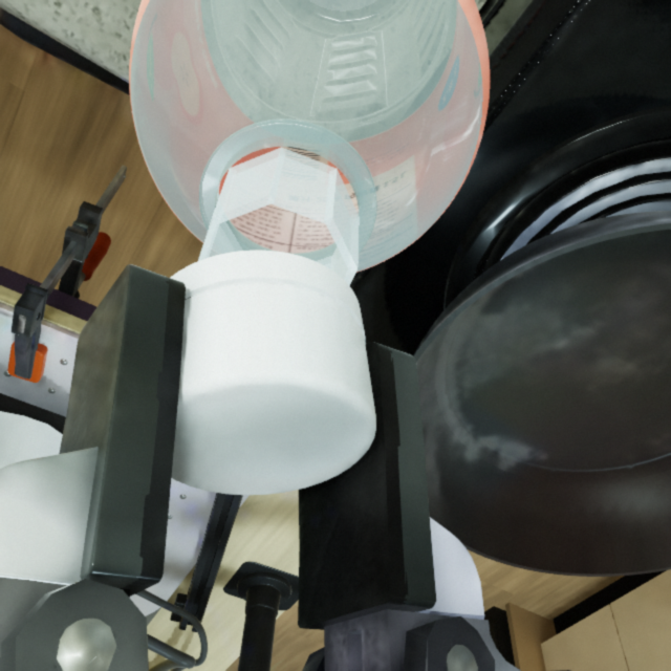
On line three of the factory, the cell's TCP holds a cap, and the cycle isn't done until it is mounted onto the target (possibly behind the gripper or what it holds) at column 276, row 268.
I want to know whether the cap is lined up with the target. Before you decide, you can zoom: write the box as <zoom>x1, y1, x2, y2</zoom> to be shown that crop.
<zoom>110, 40, 490, 420</zoom>
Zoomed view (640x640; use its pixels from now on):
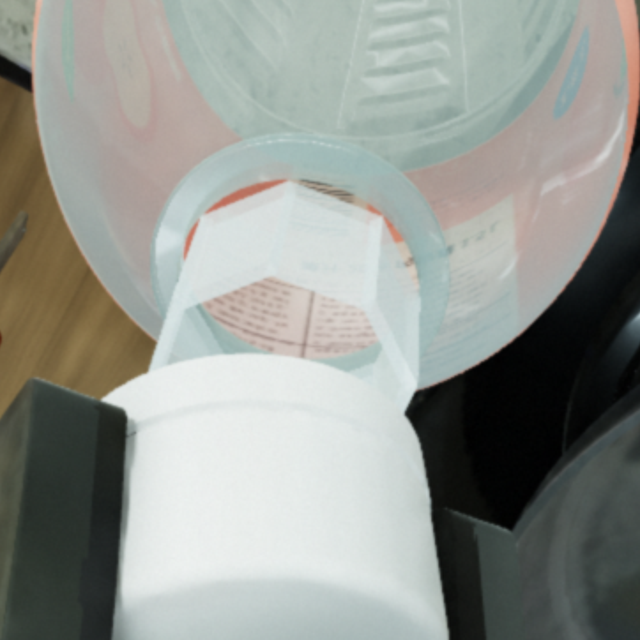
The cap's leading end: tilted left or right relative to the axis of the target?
Left
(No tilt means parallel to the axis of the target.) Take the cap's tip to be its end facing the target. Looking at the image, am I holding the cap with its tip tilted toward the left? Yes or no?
Yes
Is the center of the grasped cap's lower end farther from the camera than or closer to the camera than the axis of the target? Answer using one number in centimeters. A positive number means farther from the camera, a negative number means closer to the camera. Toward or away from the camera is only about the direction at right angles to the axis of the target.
0.19
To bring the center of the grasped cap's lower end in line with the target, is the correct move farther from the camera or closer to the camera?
Closer
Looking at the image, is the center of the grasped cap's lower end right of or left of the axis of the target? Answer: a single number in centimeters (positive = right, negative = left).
-0.15
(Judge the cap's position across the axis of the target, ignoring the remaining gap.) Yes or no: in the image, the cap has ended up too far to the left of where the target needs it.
Yes
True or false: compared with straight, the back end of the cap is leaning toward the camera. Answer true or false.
false
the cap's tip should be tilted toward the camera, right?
no
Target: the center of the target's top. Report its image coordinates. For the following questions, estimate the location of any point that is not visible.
[280, 384]
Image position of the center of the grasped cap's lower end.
[245, 479]
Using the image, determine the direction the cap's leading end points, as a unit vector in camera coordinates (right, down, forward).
[-0.10, -0.77, 0.63]
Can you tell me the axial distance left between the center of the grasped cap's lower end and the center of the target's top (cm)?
1.27
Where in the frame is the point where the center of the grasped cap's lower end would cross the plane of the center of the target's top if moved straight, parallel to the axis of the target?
[262, 397]
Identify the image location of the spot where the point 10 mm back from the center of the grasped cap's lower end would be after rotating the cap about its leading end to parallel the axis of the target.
[229, 555]
